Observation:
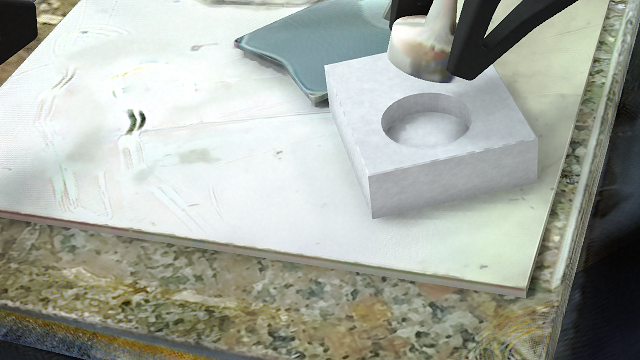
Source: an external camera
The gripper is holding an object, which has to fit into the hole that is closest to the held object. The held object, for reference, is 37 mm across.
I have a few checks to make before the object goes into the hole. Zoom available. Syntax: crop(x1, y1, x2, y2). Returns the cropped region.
crop(290, 0, 540, 250)
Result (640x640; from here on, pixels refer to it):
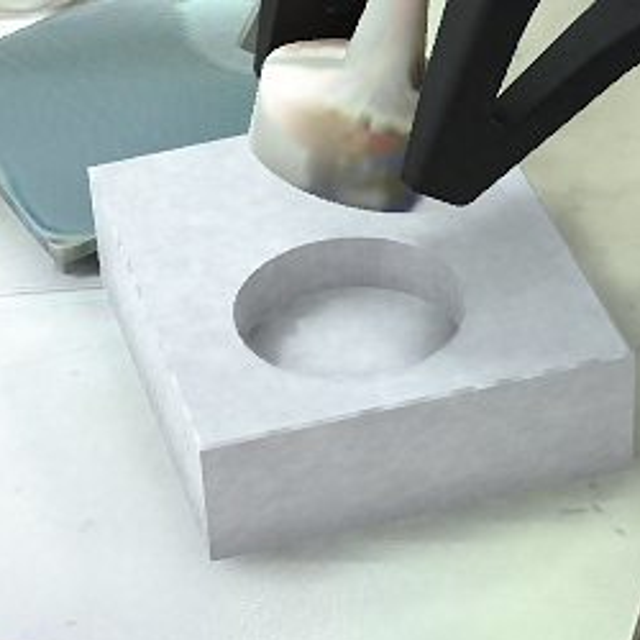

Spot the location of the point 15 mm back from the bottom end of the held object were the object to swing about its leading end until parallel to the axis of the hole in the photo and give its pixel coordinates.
(356, 83)

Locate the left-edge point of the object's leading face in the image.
(246, 142)

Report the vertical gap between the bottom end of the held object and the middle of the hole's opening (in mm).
27

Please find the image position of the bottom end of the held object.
(361, 162)

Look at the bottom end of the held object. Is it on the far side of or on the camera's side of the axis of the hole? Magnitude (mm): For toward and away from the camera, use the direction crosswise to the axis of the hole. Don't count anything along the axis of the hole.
2 mm to the far side

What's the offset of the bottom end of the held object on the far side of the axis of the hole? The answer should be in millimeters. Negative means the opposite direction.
2

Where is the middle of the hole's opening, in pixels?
(349, 306)

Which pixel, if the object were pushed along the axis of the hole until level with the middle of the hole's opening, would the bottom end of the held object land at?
(368, 296)

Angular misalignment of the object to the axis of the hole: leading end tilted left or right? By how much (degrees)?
15° left

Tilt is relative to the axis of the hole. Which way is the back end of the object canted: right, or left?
It's canted right.

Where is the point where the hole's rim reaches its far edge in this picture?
(345, 237)

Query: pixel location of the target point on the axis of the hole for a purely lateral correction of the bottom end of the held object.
(341, 171)

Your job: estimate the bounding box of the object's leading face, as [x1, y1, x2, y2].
[247, 110, 474, 217]

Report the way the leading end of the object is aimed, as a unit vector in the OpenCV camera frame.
[-0.17, 0.84, 0.51]

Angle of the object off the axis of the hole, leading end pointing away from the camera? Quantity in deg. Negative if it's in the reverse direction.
-10

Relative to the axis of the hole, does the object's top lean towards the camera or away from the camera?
Away

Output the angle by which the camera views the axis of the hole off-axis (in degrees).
52
